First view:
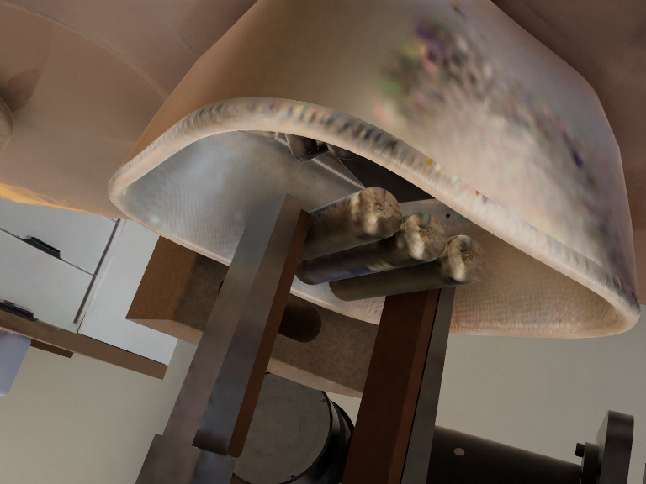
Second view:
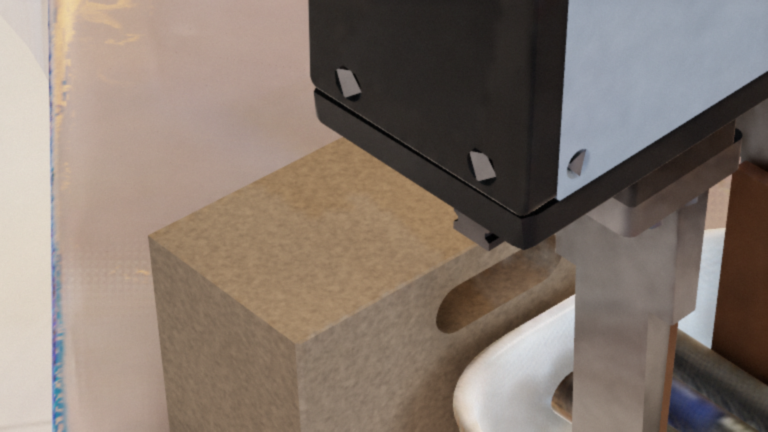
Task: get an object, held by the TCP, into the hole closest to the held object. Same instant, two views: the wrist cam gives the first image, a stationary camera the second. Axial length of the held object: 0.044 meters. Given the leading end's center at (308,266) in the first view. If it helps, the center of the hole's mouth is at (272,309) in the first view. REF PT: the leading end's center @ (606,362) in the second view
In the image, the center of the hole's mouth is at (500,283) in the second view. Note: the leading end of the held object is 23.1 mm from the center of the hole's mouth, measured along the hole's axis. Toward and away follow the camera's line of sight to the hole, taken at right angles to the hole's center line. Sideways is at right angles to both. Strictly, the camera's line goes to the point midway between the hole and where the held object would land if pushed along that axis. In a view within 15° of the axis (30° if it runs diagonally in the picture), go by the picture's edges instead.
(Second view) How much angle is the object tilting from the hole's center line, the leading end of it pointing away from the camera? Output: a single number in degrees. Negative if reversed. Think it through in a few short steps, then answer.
Leading end at (606,362)
20 mm back along its center line: (688,416)
If it were straight, that would be at (685,414)
The difference has a component of 3.5 px away from the camera
At about 2.74 px/mm, that's 3.5 / 2.74 = 1.3 mm
Its tail end leans asin(1.3 / 20) = 4° that way, so its leading end points towards the camera
=> -4

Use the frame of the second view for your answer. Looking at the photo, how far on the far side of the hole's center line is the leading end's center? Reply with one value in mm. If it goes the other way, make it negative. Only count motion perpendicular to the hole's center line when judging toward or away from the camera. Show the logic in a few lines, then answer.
The second view: leading end at (606,362), hole at (500,283)
The first view: leading end at (308,266), hole at (272,309)
Let g be the gap along the axis, d the offset away from the second view's camera, and s the offset downward in the second view
s ≈ 1.6 mm
In the second view it looks 24.8 mm out along the axis: 0.82 g + 0.58 d = 24.8
In the first view it looks -10.2 mm across the axis (down is positive): -0.94 d - 0.34 s = -10.2
Solving: g = 23.0 mm, d = 10.3 mm
=> 10.3

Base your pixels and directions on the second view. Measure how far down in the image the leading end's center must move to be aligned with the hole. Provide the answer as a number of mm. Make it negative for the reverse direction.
-1.6
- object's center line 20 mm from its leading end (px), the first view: (354,254)
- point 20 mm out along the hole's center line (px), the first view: (309,308)
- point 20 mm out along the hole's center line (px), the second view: (574,331)
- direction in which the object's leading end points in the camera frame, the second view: [-0.69, -0.45, 0.57]
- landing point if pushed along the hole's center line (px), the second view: (521,307)
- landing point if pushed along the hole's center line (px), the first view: (265,271)

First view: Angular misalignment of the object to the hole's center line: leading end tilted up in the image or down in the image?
down

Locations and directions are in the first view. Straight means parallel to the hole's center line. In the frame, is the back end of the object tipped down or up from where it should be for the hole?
up

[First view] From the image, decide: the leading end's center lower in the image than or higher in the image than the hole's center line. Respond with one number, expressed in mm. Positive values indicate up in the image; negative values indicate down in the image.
10.3

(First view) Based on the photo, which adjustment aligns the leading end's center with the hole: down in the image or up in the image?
down
